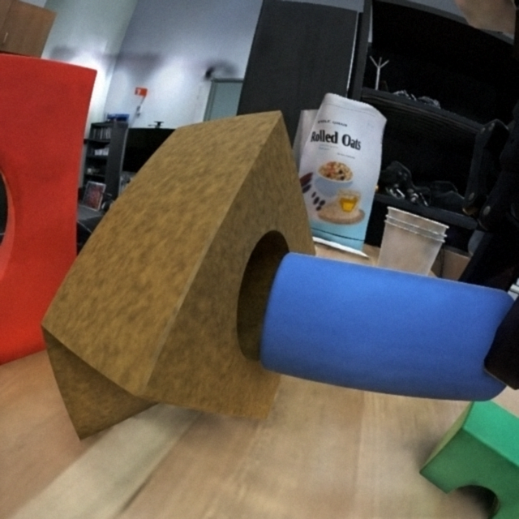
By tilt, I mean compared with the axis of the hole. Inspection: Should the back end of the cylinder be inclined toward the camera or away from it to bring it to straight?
The back end should be inclined 9° toward the camera.
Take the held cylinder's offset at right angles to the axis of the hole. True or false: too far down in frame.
True
